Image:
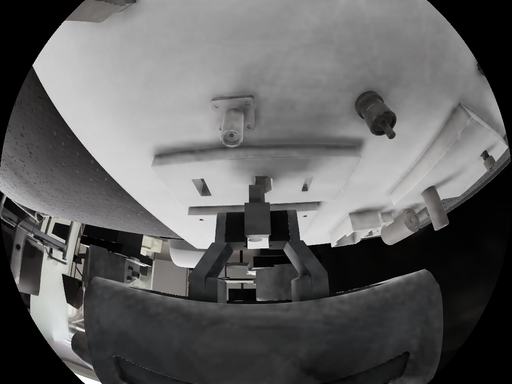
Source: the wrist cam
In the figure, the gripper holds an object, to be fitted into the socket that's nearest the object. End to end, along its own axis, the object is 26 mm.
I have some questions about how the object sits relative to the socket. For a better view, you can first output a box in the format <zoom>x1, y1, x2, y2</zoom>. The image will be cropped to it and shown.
<zoom>200, 160, 300, 260</zoom>
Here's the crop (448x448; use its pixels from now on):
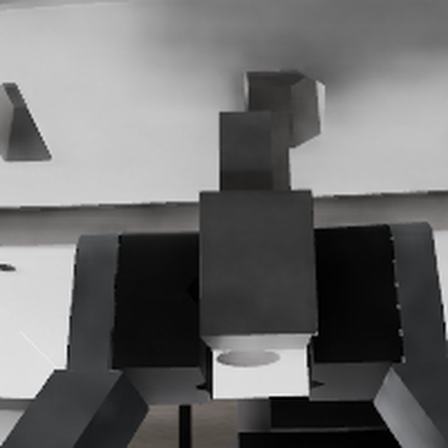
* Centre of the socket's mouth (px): (283, 113)
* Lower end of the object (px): (253, 135)
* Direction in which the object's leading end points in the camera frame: [-0.02, -0.94, 0.33]
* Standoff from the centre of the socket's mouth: 5 mm
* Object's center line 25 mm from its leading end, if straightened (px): (259, 327)
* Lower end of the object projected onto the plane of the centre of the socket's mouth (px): (252, 101)
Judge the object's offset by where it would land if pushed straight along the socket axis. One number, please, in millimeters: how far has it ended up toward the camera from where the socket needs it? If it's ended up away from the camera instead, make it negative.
+3 mm
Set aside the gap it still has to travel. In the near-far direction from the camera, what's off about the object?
It's too near the camera.
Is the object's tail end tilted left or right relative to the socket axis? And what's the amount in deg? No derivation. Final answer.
Left, 1°
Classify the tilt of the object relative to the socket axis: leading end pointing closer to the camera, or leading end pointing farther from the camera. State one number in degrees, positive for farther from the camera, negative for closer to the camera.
-12
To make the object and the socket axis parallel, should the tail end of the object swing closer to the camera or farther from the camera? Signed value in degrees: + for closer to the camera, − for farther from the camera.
12
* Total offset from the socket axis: 5 mm
